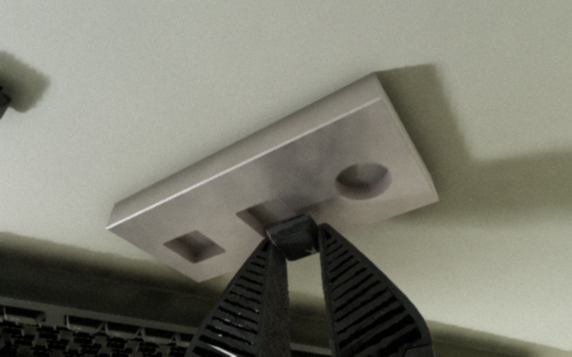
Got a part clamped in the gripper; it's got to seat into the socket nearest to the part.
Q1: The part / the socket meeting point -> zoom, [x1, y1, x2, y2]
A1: [180, 167, 370, 357]
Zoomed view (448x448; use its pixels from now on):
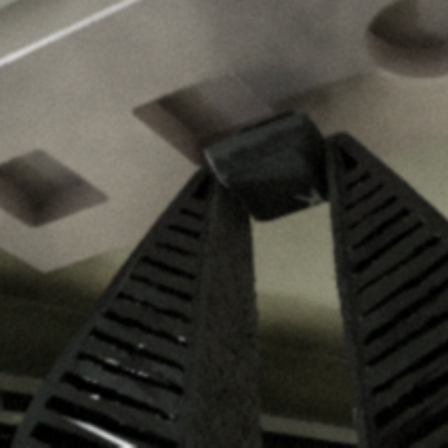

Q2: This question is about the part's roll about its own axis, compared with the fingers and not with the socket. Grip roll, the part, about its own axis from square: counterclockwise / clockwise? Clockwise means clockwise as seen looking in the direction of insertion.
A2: counterclockwise

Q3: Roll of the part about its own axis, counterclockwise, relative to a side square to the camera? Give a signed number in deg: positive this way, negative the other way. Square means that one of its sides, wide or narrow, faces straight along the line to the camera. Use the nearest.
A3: 27

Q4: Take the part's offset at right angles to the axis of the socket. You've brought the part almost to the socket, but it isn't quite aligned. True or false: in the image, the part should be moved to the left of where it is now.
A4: True

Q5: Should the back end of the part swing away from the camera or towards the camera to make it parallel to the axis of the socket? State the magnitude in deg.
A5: 8 degrees away

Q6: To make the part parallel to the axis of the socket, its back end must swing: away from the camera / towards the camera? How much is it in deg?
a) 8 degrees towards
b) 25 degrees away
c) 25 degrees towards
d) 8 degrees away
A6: d

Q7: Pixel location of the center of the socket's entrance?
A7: (213, 121)

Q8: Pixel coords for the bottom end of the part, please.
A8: (278, 139)

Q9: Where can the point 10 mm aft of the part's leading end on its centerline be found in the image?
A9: (279, 187)

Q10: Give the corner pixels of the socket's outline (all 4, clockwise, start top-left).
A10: (128, 110), (229, 68), (295, 132), (198, 167)

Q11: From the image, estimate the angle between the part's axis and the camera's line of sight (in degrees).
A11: 47

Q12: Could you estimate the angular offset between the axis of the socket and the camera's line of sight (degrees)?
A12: 54

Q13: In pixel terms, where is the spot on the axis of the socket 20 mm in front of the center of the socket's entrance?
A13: (208, 229)

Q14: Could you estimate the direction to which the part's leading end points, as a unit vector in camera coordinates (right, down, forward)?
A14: [0.01, -0.64, 0.77]

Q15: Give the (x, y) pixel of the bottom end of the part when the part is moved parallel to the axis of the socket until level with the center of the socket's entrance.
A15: (278, 124)
